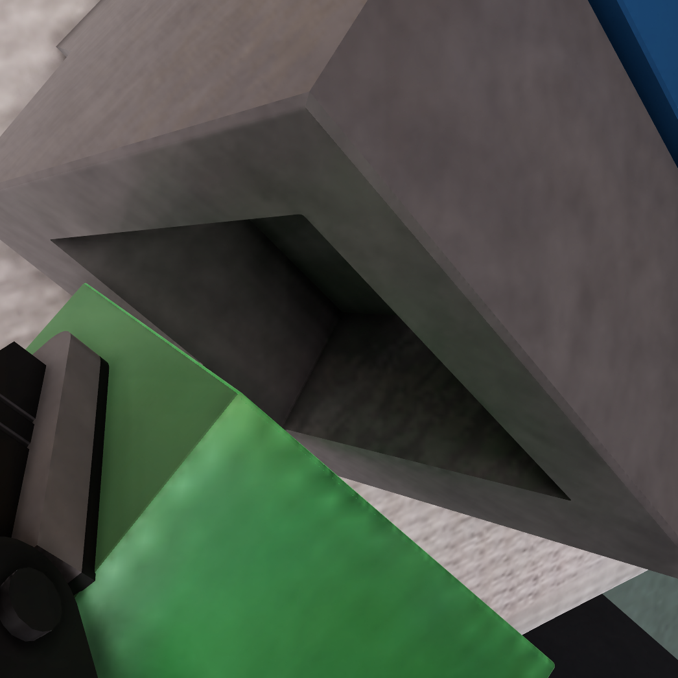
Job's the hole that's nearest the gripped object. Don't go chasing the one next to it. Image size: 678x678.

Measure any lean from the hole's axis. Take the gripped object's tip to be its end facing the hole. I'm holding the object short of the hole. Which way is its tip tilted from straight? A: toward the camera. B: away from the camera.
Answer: A

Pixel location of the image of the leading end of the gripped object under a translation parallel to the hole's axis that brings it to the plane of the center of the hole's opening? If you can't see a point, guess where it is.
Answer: [323, 379]

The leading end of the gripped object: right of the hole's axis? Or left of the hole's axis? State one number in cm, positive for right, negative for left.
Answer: 0.64

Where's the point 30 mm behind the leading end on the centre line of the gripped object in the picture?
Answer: [157, 617]

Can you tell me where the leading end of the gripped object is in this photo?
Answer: [288, 447]

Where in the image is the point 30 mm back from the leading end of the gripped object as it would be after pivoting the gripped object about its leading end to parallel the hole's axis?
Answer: [186, 646]

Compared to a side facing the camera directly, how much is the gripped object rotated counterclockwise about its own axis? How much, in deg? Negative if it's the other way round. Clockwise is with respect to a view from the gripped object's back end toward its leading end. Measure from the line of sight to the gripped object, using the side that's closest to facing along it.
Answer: -36

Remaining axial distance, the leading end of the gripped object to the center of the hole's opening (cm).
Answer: 1.18 cm

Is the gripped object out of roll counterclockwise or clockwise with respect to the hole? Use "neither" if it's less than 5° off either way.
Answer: neither

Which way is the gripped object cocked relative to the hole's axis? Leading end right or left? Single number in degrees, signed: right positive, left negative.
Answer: 10

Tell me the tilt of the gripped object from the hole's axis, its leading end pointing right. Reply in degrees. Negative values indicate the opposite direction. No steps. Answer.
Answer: 10

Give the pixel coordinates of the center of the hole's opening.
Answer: [288, 358]

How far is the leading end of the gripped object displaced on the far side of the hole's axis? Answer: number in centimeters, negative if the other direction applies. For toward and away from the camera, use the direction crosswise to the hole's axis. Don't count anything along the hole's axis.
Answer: 0.07

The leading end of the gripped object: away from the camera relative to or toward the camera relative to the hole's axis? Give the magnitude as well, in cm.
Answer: Away, 0.07 cm
